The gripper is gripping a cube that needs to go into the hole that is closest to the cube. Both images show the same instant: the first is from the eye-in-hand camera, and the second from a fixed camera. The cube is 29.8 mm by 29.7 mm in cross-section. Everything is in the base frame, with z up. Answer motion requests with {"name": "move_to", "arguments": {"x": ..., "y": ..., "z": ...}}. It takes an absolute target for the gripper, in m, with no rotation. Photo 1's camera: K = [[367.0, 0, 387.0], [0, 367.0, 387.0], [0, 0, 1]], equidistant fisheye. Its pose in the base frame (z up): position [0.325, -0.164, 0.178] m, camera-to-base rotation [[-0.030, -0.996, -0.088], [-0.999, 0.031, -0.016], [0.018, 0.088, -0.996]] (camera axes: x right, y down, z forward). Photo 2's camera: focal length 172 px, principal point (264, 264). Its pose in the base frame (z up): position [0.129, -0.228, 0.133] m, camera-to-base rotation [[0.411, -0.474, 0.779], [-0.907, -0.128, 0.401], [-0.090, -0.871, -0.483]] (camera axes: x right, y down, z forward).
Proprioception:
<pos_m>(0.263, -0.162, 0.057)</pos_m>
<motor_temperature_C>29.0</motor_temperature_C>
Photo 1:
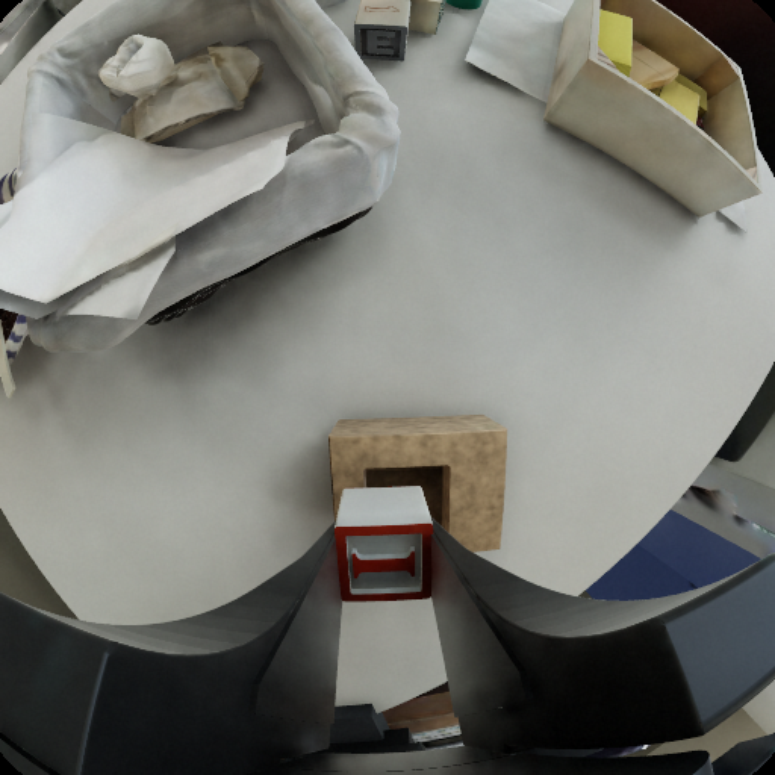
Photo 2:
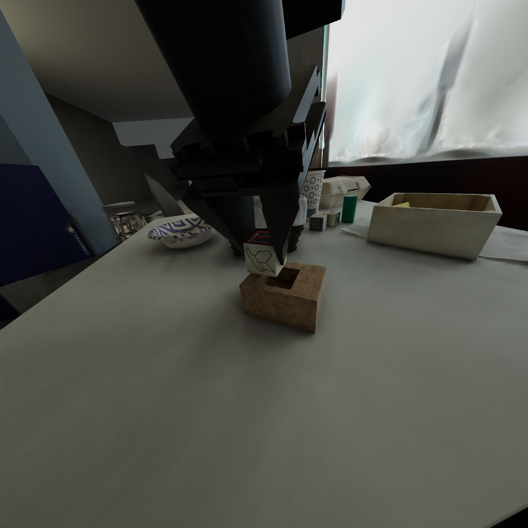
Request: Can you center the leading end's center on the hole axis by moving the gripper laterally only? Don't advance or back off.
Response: {"name": "move_to", "arguments": {"x": 0.265, "y": -0.172, "z": 0.057}}
